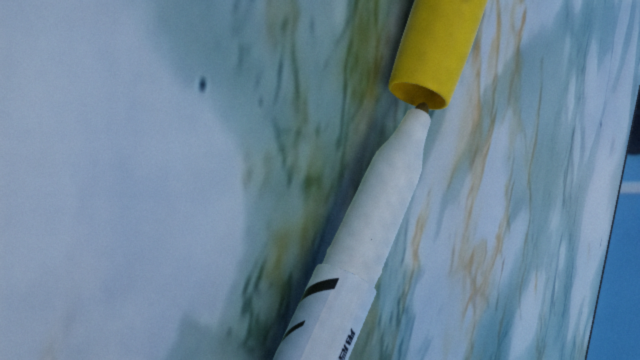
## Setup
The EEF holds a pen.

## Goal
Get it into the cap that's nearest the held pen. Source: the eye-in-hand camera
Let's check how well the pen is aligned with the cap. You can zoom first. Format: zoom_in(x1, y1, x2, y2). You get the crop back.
zoom_in(290, 0, 540, 250)
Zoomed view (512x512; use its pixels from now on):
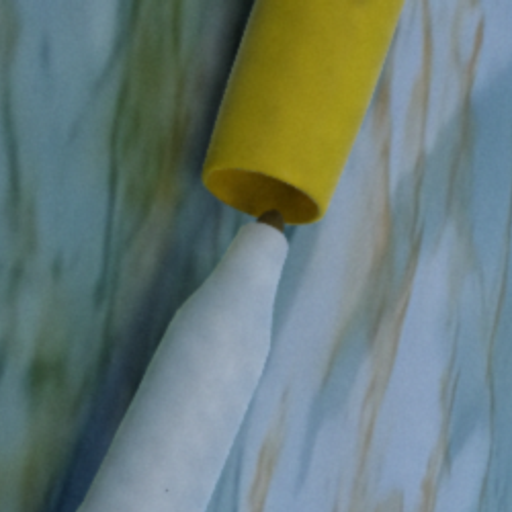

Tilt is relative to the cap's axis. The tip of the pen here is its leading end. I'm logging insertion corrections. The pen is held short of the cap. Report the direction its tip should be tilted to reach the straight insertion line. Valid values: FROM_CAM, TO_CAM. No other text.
TO_CAM

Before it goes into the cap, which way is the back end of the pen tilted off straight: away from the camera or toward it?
The back end is tilted 7° toward the camera.

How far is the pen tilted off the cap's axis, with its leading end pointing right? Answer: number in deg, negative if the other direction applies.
5

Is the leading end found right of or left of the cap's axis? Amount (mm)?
Right, 1.5 mm

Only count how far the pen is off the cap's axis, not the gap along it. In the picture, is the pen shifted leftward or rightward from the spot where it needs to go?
It's shifted rightward.

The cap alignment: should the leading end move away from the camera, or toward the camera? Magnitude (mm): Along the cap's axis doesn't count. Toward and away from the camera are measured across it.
Toward, 0.5 mm
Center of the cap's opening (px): (262, 196)
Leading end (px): (276, 211)
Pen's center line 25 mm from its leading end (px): (156, 480)
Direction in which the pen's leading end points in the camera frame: [0.41, -0.85, 0.32]
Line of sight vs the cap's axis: 69°
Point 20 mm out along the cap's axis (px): (183, 424)

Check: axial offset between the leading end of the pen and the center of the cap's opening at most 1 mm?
Yes
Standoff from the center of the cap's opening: 0.6 mm
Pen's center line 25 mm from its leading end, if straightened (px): (177, 498)
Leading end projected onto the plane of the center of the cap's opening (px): (278, 204)
